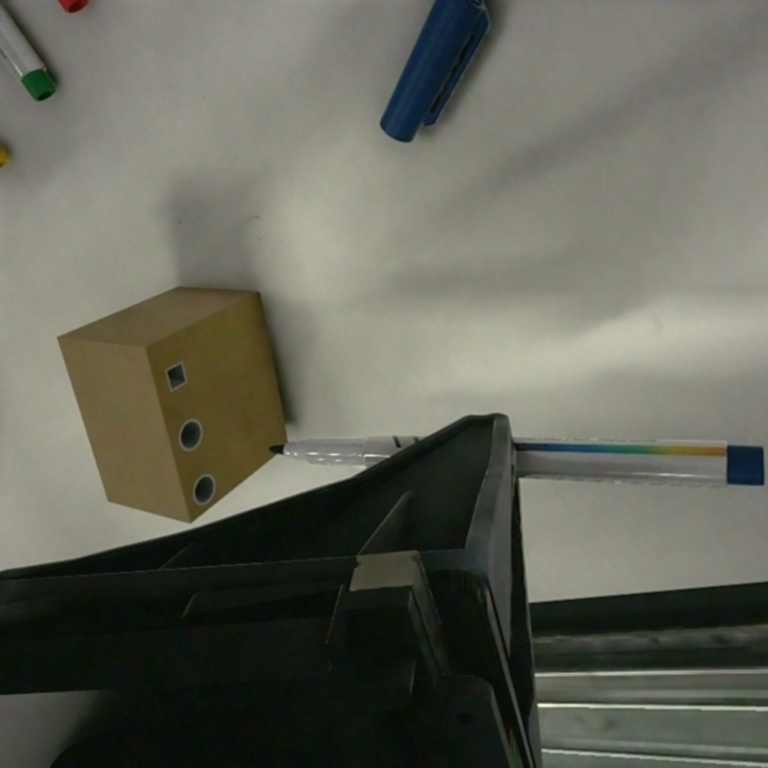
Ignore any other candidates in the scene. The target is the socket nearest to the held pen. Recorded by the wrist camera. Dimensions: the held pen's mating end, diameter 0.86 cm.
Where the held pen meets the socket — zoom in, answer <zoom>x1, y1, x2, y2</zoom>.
<zoom>130, 300, 410, 580</zoom>
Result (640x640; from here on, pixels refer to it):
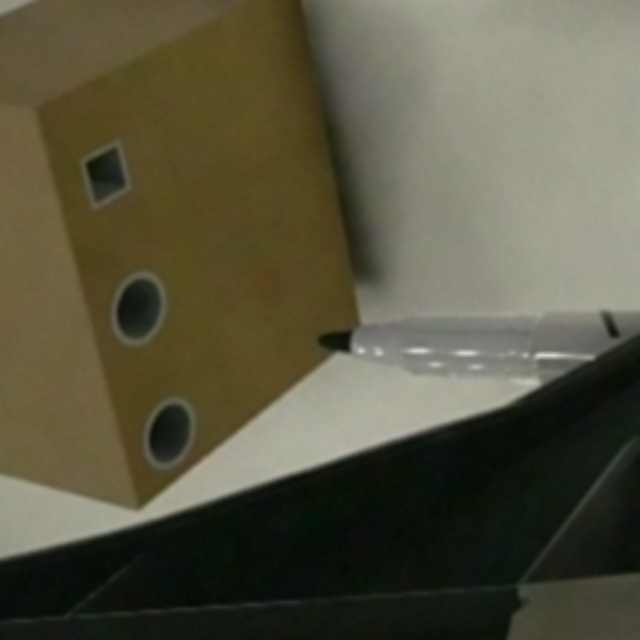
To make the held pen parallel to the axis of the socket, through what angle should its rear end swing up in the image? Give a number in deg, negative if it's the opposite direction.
-7
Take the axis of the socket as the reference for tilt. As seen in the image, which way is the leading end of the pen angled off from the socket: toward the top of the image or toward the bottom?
bottom
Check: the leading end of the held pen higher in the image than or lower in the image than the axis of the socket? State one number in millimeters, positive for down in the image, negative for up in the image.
0
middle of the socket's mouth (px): [139, 308]
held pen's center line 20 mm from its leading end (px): [442, 345]
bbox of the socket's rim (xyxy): [116, 277, 161, 339]
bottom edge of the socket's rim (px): [132, 339]
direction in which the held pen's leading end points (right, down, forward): [-0.88, 0.02, 0.47]
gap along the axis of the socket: 35 mm
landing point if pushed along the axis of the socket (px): [129, 305]
